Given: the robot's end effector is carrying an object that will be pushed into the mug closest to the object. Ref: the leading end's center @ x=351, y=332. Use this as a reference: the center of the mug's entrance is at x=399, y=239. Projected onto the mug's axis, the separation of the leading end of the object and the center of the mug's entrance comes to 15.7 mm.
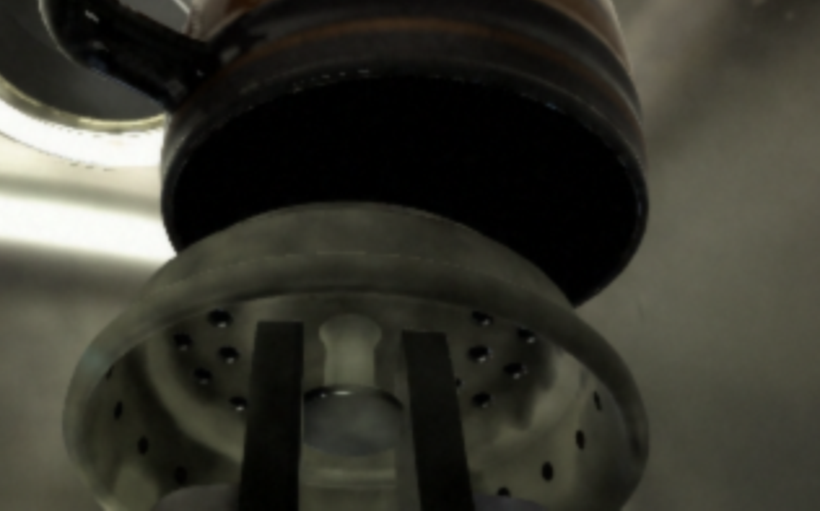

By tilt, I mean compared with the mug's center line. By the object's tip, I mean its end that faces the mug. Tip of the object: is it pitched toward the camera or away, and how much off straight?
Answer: Away, 10°
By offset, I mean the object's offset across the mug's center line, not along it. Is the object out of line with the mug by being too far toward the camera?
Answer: No
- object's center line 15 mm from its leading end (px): x=350, y=415
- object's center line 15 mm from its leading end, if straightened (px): x=348, y=423
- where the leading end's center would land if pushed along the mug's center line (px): x=353, y=251
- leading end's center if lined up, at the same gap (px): x=401, y=321
